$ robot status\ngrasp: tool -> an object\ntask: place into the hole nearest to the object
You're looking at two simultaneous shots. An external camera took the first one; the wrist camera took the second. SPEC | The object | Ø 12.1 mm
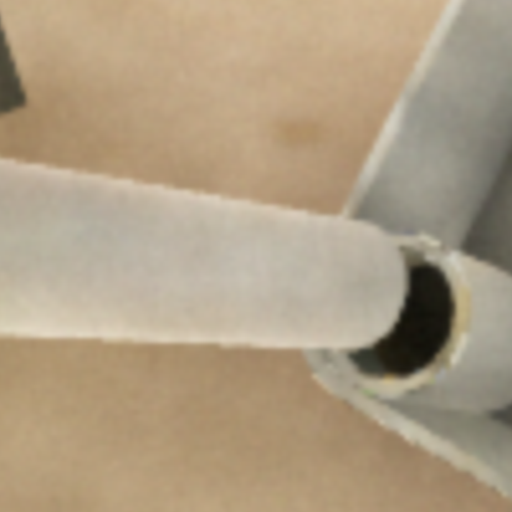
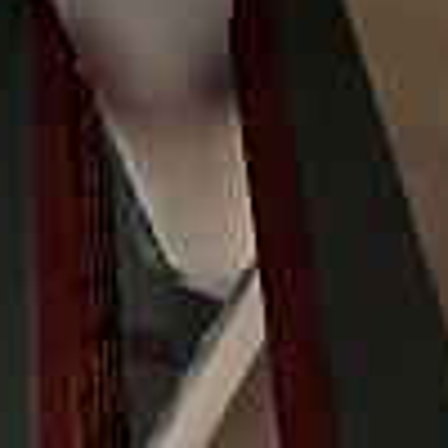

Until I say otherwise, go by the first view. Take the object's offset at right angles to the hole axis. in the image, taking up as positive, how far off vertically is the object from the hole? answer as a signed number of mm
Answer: +1 mm

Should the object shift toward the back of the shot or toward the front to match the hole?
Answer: Toward the front

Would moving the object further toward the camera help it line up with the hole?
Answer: Yes

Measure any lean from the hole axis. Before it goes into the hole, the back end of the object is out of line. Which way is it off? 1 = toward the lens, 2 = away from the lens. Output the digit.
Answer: 2

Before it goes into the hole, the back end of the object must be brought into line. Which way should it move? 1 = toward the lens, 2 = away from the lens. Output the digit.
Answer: 1

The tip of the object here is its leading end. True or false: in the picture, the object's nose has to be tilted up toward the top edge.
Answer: False
